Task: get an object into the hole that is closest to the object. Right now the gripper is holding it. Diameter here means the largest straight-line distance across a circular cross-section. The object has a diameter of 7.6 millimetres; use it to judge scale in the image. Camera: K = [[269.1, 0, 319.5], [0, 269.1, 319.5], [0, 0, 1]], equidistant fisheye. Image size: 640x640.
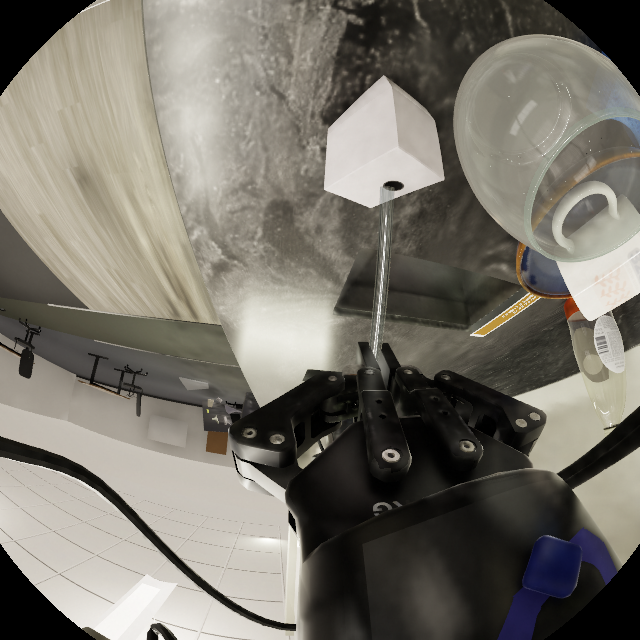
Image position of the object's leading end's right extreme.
(394, 187)
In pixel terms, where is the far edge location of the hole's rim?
(393, 190)
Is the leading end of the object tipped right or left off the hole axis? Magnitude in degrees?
Right, 4°
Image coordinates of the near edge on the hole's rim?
(393, 181)
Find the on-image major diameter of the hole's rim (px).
18 px
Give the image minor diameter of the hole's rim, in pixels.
9 px
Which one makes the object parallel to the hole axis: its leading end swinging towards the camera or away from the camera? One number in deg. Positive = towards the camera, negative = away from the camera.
-23
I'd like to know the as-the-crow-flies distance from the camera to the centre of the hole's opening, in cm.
15.1 cm
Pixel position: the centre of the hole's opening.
(393, 185)
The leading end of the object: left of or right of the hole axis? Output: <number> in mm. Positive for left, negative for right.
3.3
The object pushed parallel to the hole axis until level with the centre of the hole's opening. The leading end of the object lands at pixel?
(387, 180)
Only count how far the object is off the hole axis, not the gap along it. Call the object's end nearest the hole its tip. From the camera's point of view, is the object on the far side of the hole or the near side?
The near side
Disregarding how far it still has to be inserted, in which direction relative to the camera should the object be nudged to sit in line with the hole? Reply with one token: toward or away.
away
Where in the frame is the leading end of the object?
(387, 187)
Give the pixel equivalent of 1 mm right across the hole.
1.9
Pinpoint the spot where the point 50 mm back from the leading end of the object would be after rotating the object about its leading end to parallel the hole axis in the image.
(387, 281)
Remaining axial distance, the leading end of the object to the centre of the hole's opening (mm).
3.8 mm
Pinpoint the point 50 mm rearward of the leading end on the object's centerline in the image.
(382, 280)
